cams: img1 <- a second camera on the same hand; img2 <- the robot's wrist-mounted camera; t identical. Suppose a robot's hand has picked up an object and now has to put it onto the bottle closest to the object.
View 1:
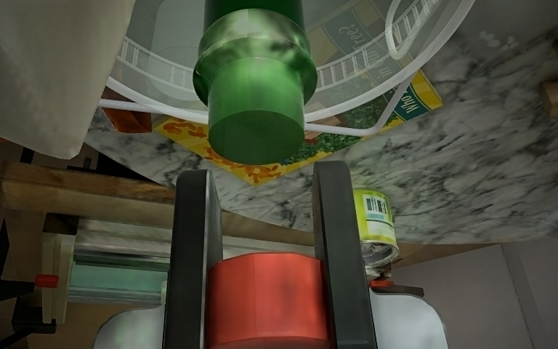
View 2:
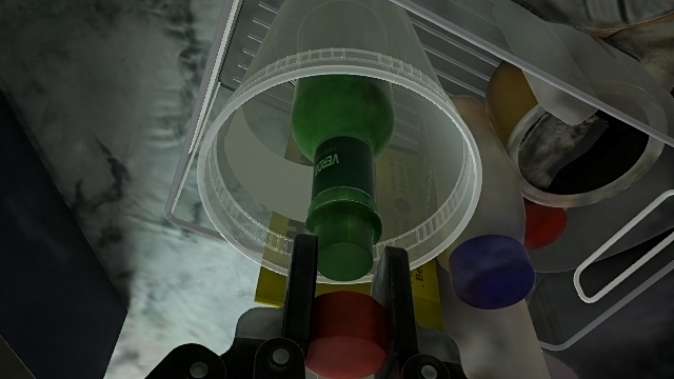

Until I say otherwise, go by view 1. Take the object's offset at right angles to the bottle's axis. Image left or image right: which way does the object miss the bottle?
Image right
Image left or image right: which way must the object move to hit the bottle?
Image left
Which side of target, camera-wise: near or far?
Far.
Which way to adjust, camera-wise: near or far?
Near.
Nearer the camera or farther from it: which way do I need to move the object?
Nearer the camera.
